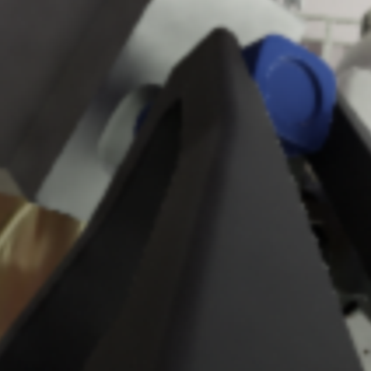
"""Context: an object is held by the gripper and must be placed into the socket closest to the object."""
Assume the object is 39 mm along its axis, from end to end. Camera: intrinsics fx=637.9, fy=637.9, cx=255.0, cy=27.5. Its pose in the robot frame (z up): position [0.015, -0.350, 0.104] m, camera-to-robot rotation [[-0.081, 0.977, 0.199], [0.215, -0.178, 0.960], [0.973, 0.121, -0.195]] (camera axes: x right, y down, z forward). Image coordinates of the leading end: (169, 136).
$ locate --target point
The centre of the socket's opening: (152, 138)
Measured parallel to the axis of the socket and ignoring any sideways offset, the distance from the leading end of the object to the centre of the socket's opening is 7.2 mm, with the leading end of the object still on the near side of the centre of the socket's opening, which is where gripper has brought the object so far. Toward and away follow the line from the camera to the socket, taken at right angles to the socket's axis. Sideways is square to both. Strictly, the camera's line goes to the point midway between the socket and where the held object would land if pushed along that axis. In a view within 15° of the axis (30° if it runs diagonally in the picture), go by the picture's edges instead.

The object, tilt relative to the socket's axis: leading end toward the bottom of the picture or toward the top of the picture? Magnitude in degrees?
down, 25°
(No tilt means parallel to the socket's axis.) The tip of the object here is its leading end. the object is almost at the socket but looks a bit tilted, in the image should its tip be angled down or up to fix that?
its tip should be angled up.
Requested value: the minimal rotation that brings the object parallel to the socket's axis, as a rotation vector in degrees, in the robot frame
[4, 22, 20]
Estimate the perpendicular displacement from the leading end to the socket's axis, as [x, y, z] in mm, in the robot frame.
[2.9, -0.2, -0.2]
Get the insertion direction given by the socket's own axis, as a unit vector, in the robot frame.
[0.00, 0.68, -0.73]
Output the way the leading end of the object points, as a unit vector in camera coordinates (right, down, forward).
[-0.58, 0.30, 0.75]
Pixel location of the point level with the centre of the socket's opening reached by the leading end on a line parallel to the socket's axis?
(153, 124)
